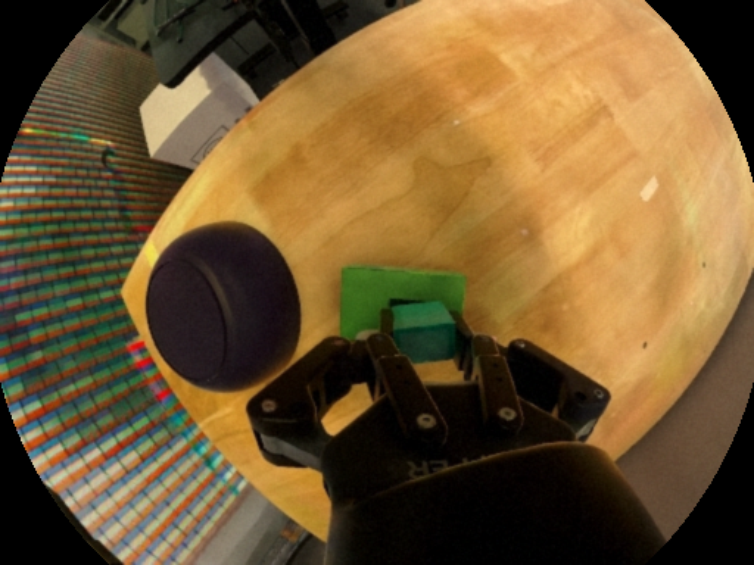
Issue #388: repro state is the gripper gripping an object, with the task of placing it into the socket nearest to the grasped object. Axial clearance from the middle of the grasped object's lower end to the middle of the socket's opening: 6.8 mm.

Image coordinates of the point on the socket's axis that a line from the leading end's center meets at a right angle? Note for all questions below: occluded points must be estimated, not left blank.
[412, 322]

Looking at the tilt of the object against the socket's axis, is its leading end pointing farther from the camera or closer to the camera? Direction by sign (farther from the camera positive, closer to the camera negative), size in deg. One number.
-9

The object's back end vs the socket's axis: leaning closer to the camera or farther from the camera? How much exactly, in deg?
9 degrees farther

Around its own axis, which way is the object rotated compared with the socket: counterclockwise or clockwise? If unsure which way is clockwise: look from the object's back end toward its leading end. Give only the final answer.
Counterclockwise

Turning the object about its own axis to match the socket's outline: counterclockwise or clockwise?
Clockwise

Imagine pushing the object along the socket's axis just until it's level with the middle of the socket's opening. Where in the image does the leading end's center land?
[417, 317]

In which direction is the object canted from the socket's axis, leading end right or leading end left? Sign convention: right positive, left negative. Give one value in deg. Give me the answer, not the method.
-6

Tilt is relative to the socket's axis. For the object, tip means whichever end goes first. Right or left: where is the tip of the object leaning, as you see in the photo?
left

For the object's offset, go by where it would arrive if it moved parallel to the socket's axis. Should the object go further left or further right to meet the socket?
left

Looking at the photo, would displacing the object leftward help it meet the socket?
Yes

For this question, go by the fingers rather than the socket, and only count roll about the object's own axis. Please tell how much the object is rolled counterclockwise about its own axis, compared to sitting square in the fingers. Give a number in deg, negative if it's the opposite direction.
9

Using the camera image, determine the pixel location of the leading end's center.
[417, 320]

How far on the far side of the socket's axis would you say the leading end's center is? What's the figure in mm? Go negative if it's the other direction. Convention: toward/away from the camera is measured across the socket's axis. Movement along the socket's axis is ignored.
-1.0
